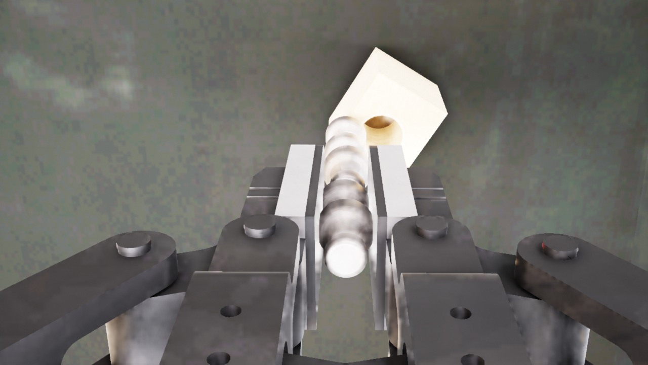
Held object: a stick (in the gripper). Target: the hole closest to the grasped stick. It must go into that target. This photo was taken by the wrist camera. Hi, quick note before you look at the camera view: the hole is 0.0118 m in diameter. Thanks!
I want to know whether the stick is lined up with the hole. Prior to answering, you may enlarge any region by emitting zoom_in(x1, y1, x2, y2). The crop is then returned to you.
zoom_in(230, 20, 420, 210)
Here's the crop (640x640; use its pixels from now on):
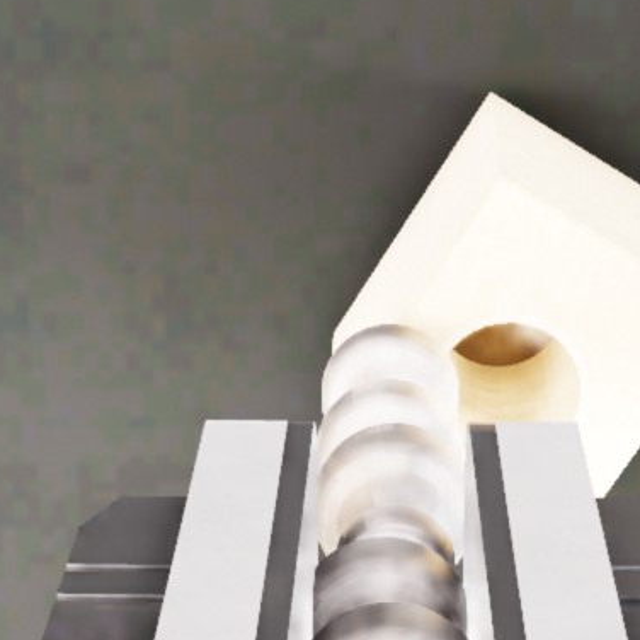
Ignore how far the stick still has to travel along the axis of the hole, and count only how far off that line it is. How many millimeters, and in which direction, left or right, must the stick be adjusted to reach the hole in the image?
9 mm, right
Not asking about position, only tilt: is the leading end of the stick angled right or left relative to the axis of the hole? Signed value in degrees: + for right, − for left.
-1
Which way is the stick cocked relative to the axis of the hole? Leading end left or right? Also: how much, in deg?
left, 1°
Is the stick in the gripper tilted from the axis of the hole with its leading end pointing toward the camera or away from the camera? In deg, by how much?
away, 4°
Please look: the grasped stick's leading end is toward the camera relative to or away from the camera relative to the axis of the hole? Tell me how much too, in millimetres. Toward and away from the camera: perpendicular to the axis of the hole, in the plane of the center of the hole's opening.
toward, 1 mm
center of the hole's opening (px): (508, 392)
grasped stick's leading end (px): (390, 388)
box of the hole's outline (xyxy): [435, 323, 580, 460]
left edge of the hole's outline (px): (434, 395)
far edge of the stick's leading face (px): (393, 453)
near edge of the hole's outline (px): (506, 322)
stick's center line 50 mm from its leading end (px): (388, 610)
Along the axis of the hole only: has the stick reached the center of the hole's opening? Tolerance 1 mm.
yes
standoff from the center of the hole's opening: 0 mm
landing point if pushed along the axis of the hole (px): (390, 386)
